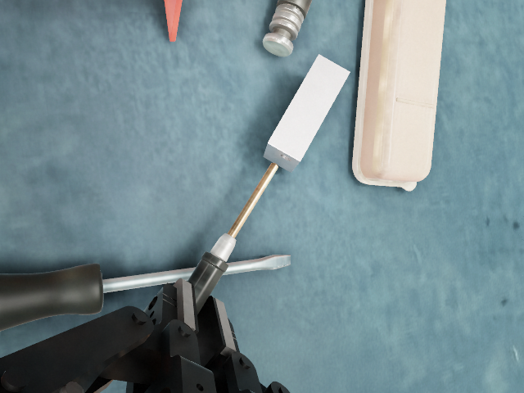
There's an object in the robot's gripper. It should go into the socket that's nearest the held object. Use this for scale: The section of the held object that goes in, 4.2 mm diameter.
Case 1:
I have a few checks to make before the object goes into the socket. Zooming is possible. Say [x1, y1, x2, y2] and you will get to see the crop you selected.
[220, 140, 320, 240]
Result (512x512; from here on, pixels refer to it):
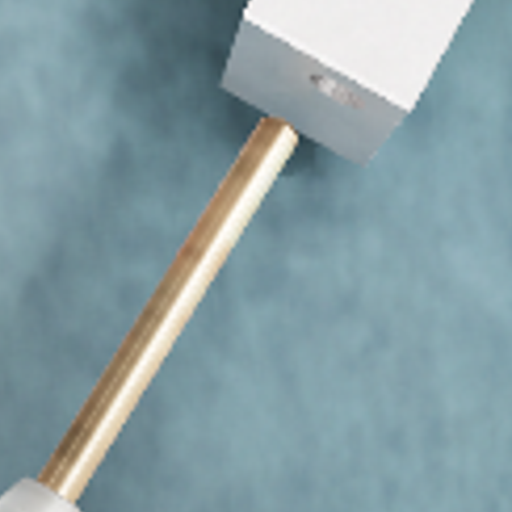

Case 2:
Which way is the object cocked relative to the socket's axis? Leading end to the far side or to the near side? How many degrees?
far side, 5°

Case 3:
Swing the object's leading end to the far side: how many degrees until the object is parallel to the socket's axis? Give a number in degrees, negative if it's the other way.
-5

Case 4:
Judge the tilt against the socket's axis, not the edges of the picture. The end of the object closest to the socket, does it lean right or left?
It leans right.

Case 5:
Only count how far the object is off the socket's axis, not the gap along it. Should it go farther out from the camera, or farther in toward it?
Farther in toward the camera, 5 mm.
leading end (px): (284, 121)
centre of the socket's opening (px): (337, 91)
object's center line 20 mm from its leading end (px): (183, 285)
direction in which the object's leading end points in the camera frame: [0.51, -0.83, 0.24]
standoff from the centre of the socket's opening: 4 mm
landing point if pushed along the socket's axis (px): (304, 87)
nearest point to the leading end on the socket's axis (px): (317, 126)
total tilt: 6°
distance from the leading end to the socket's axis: 6 mm
